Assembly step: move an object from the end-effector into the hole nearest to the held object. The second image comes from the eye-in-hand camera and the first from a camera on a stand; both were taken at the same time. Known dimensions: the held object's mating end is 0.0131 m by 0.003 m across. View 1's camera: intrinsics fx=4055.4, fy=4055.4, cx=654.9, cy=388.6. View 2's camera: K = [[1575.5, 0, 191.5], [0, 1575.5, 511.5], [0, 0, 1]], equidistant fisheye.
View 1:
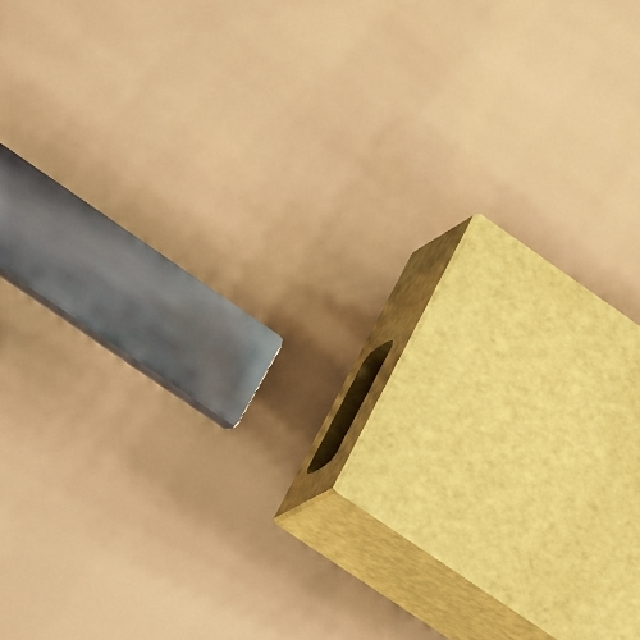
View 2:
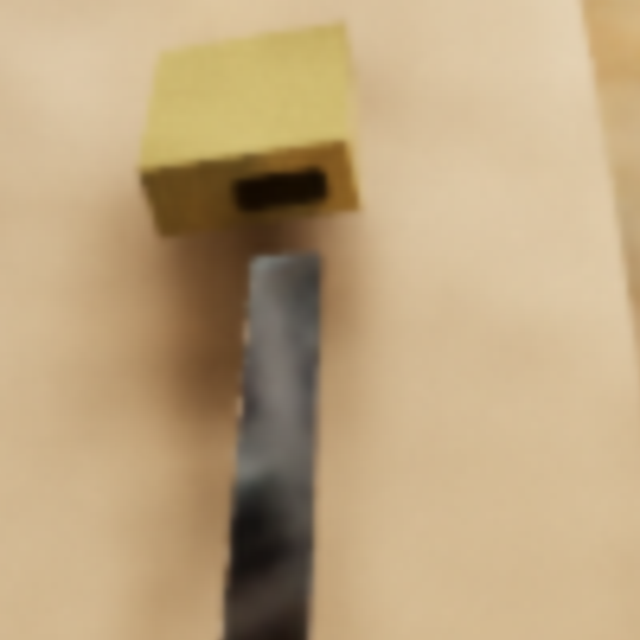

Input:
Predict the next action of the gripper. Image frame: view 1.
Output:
Turn the object 3° counterclockwise, as seen from its rear end. Move the object 0.0039 m up in the image and 0.0092 m closer to the camera. Then push it straight in.
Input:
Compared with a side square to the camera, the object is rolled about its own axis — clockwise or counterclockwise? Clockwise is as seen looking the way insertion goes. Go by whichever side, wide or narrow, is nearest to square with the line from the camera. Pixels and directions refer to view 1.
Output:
counterclockwise
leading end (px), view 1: (258, 386)
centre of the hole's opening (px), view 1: (350, 406)
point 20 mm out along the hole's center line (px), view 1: (205, 308)
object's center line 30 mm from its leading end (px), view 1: (41, 238)
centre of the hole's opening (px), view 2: (280, 190)
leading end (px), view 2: (287, 259)
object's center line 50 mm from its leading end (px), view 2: (277, 445)
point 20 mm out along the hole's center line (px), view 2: (277, 254)
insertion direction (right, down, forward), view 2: [0.07, -0.72, 0.69]
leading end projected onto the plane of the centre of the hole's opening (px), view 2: (288, 233)
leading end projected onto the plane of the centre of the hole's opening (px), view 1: (314, 424)
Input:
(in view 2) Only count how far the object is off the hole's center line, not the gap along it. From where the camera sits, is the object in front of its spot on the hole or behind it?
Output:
behind
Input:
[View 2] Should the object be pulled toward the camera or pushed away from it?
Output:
pulled
